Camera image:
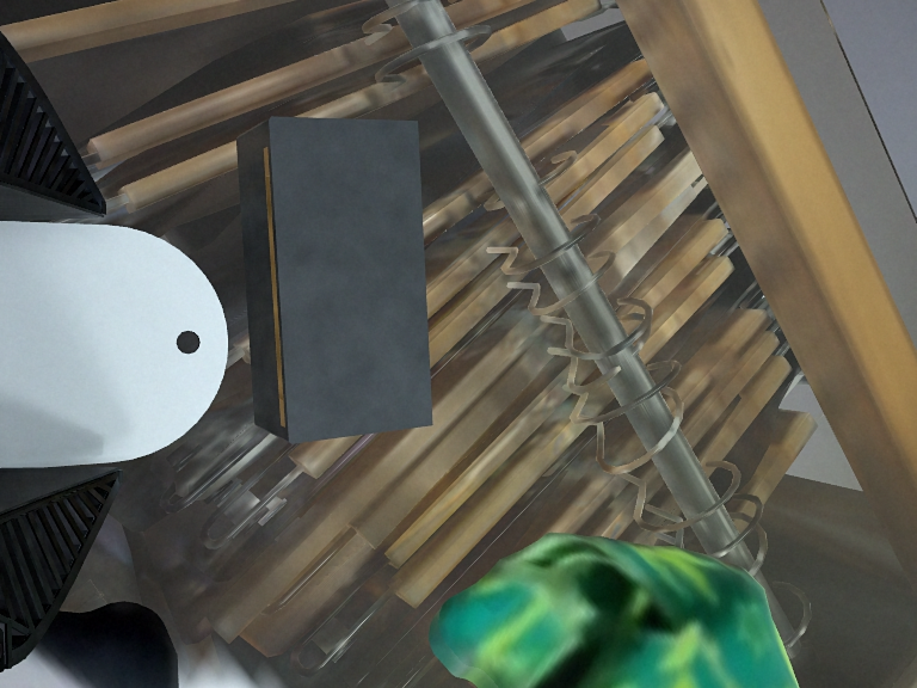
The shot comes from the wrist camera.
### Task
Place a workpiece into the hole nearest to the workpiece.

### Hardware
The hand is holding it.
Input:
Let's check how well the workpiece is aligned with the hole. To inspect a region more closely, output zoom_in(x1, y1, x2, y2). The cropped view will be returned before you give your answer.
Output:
zoom_in(0, 80, 500, 580)
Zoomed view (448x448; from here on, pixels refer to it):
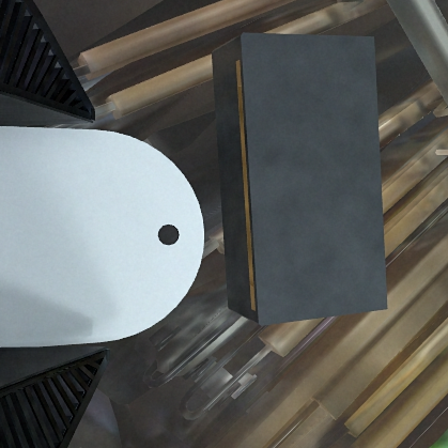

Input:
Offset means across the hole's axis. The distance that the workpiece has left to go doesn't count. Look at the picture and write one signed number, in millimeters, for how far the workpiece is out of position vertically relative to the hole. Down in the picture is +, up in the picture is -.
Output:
+11.3 mm

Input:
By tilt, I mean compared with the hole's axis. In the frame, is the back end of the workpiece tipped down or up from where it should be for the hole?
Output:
up

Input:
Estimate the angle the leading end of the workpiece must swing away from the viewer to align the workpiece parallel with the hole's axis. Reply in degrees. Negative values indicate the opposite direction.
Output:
-1

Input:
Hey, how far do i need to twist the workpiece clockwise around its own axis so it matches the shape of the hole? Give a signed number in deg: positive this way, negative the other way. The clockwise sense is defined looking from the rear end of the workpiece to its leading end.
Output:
4
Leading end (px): [203, 234]
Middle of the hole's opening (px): [245, 186]
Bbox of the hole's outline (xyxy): [237, 85, 253, 286]
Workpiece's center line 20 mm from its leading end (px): [120, 235]
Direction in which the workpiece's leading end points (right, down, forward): [0.88, -0.02, 0.47]
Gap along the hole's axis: 12.3 mm
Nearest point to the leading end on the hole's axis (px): [197, 189]
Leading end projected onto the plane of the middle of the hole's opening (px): [251, 230]
